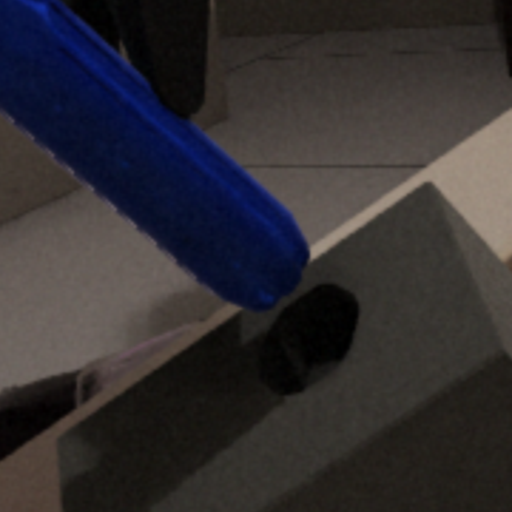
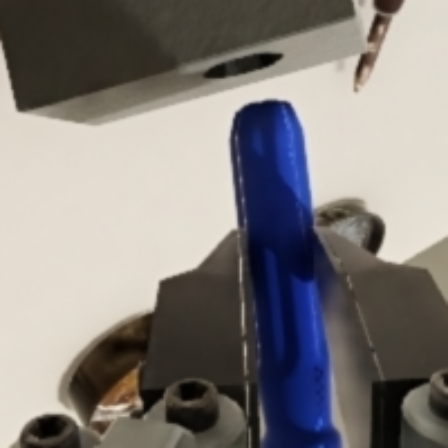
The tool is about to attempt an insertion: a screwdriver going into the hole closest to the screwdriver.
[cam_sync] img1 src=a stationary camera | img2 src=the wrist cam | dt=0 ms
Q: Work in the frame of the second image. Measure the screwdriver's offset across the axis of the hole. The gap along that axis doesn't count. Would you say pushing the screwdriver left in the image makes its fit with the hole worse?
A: No
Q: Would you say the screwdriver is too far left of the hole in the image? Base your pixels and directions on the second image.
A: No
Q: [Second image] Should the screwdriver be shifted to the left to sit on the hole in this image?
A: Yes
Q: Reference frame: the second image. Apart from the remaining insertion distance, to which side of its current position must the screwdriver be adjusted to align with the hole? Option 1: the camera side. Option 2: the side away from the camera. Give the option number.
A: 2
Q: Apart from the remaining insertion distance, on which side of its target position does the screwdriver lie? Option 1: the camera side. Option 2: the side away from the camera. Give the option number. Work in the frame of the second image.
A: 1
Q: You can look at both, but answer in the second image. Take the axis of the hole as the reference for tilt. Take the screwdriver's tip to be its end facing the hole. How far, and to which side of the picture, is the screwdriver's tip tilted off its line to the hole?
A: 6.3° to the right
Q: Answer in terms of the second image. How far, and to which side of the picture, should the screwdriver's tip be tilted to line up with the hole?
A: 6.3° to the left
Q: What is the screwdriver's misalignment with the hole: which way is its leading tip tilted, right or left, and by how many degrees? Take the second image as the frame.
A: Right, 6.3 degrees
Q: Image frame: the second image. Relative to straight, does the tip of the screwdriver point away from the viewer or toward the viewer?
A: away
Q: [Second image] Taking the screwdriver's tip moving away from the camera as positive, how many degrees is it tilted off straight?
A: 6.3°
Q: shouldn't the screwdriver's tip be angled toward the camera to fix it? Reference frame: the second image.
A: yes
